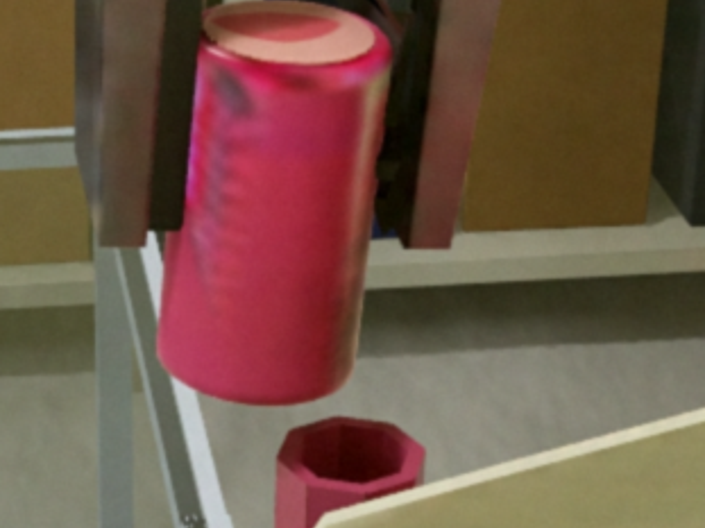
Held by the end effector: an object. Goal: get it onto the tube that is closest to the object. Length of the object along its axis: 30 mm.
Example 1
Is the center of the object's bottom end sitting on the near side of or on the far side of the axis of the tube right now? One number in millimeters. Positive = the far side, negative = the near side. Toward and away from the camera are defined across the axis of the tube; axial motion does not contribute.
+2.1
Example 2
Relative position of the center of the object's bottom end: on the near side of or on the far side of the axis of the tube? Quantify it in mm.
Far side, 2.1 mm
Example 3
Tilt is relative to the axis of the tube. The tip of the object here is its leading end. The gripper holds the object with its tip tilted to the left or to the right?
The tip is tilted to the left.
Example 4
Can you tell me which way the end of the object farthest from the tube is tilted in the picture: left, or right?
Right
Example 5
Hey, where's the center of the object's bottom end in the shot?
[254, 360]
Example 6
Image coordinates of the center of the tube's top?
[350, 453]
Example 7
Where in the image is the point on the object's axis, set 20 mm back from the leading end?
[276, 146]
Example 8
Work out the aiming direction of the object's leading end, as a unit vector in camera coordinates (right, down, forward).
[-0.05, 0.89, 0.44]
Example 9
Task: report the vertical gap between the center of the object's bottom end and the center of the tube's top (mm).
7.7 mm
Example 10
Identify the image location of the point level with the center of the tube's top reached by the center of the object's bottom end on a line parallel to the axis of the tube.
[253, 437]
